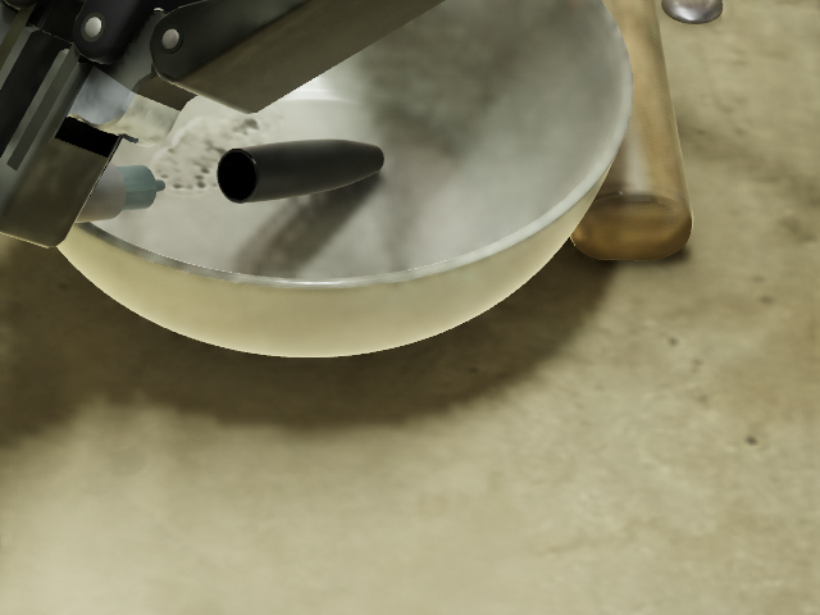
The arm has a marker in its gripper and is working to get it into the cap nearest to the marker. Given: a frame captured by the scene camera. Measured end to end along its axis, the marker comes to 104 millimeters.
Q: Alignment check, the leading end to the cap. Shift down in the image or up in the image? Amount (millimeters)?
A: down, 0.1 mm
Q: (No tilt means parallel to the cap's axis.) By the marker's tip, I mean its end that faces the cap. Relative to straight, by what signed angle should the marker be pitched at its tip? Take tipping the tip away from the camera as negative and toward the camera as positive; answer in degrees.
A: -4°
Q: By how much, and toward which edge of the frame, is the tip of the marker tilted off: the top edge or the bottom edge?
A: 2° toward the bottom edge
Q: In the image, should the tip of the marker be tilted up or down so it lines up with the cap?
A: up
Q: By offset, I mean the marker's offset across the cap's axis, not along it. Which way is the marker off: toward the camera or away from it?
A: Toward the camera, 5.3 mm.
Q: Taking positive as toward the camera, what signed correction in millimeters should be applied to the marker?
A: -5.3 mm
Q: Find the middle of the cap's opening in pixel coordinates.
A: (237, 176)
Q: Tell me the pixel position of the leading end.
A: (163, 185)
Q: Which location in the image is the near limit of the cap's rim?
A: (255, 173)
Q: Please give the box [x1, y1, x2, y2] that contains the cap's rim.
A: [218, 151, 255, 200]
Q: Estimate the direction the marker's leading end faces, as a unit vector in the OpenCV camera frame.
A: [0.65, -0.09, 0.75]
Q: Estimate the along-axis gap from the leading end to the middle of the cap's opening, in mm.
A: 30.4 mm
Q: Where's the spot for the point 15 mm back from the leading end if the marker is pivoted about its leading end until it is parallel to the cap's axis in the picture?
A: (115, 191)
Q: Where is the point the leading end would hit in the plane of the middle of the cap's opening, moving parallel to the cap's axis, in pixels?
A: (255, 173)
